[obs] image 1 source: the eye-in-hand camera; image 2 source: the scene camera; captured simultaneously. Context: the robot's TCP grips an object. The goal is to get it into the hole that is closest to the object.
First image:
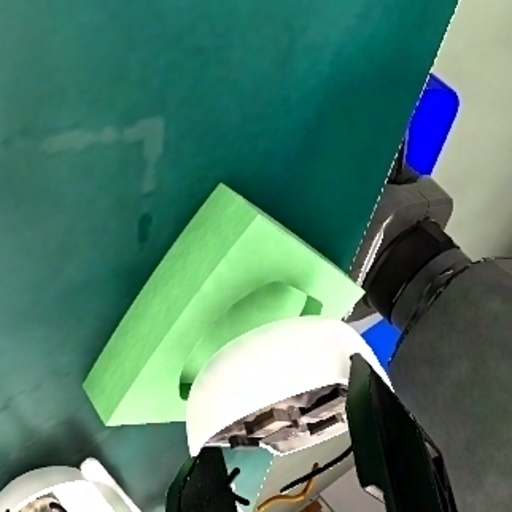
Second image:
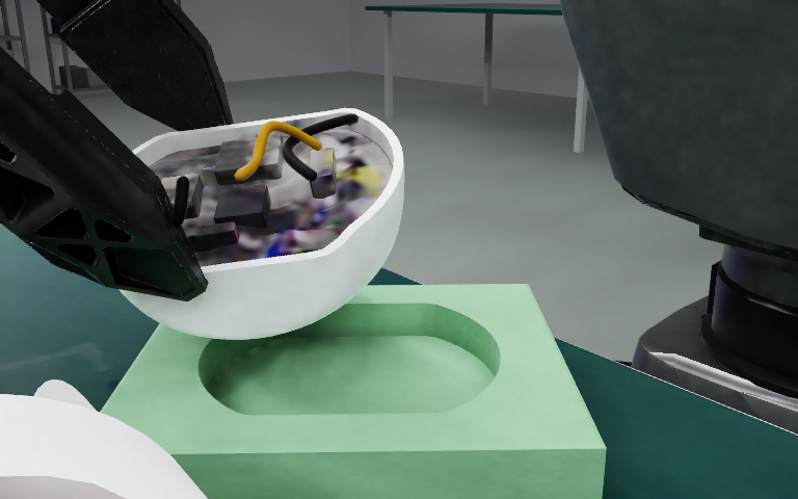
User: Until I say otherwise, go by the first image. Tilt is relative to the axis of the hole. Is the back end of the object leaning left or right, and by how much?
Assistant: Left, 20.4°
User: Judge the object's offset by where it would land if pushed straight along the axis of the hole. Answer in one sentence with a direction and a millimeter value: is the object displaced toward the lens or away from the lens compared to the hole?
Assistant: It is displaced 24.8 mm toward the lens.
